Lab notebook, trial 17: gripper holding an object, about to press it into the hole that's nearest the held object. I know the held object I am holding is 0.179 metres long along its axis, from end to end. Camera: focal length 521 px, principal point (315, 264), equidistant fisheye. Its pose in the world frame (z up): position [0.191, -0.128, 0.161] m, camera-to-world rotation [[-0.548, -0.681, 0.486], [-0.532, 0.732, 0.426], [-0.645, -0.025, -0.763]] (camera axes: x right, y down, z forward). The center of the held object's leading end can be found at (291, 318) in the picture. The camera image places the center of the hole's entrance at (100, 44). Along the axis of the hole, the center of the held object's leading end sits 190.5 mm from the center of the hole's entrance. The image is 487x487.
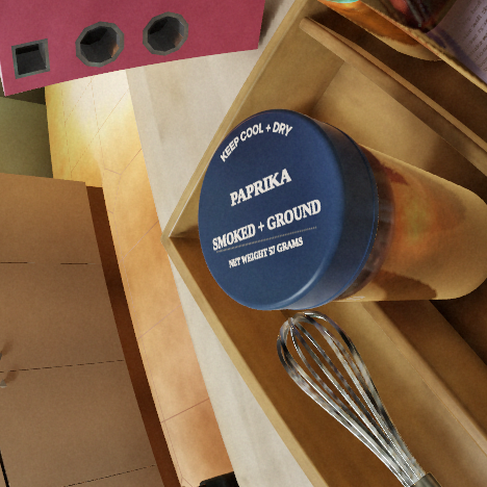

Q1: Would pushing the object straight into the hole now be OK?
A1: Not yet. Swing the object's back end 4° toward the top of the picture, pivoting on its leading end. Move the object 2.5 mm toward the bottom of the picture. Then slide it straight in.
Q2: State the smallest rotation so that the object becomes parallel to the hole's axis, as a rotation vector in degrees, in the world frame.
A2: [0, 4, 2]
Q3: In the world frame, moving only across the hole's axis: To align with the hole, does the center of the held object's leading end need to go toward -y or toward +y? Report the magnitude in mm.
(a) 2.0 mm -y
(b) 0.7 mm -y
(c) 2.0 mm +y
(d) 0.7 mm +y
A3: c
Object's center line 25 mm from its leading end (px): (345, 389)
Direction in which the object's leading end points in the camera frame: [-0.57, -0.70, 0.42]
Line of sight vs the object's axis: 68°
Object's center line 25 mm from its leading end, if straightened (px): (343, 389)
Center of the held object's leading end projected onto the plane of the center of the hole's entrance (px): (99, 40)
